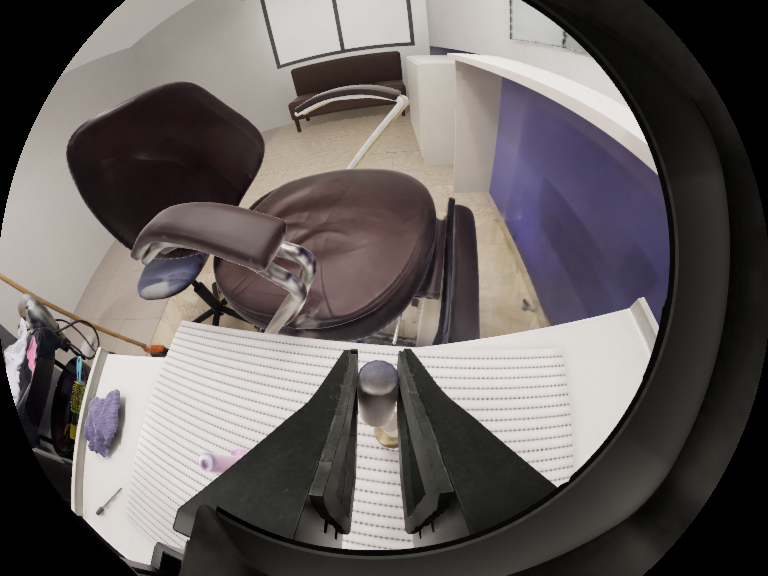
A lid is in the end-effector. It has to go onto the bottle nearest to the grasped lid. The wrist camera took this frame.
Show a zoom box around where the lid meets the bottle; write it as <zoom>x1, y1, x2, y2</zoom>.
<zoom>330, 360, 430, 460</zoom>
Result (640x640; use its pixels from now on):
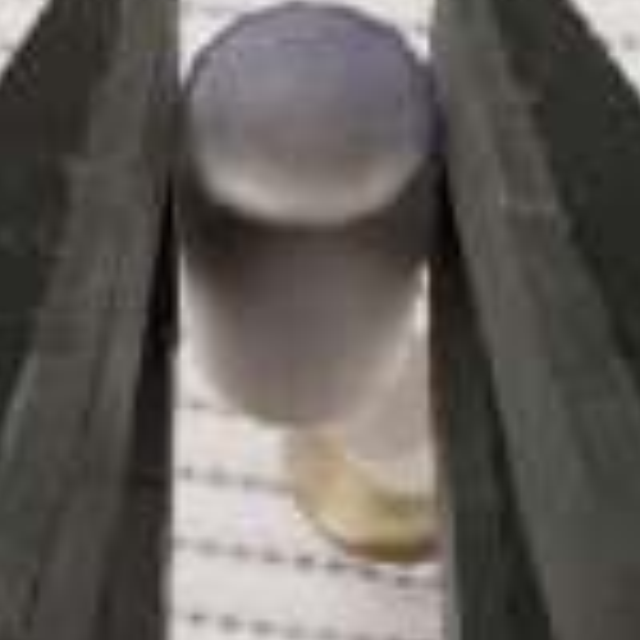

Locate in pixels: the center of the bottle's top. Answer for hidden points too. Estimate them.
[381, 392]

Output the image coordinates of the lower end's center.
[300, 331]

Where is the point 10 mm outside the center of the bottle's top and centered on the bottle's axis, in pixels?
[369, 373]

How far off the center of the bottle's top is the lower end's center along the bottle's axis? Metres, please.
Can't tell exactly from nearly end-on: roughly 0.0210 to 0.0370 m. A side view would help.

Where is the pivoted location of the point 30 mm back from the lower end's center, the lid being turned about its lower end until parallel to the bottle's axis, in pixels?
[225, 232]

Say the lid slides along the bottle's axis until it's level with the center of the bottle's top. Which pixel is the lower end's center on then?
[340, 384]

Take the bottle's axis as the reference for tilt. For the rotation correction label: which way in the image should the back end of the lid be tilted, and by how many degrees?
Left, 8°

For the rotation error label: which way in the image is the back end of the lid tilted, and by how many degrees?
Right, 8°

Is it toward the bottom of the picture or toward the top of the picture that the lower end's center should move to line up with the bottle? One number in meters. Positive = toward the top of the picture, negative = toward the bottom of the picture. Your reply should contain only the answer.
-0.0007

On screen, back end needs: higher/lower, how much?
Lower, 7°

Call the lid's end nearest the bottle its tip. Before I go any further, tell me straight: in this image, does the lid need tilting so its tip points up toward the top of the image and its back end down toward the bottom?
Yes
